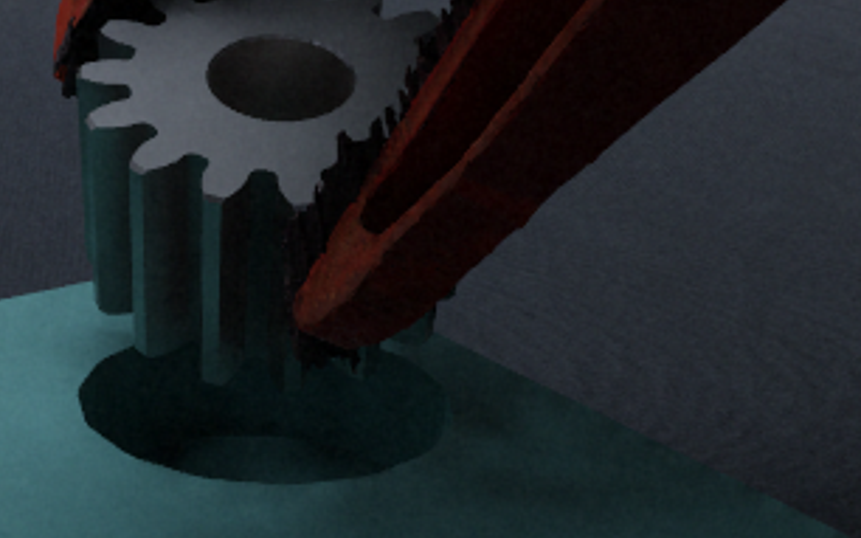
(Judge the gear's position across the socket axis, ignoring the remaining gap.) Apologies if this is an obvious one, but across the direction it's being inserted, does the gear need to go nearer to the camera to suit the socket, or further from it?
nearer
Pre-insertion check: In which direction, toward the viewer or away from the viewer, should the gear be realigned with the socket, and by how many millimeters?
Toward the viewer, 6.2 mm
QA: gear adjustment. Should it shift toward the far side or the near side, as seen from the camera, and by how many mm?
Near side, 6.2 mm
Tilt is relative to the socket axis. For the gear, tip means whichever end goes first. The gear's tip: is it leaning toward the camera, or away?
away
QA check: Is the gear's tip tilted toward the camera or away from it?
The tip is tilted 21° away from the camera.
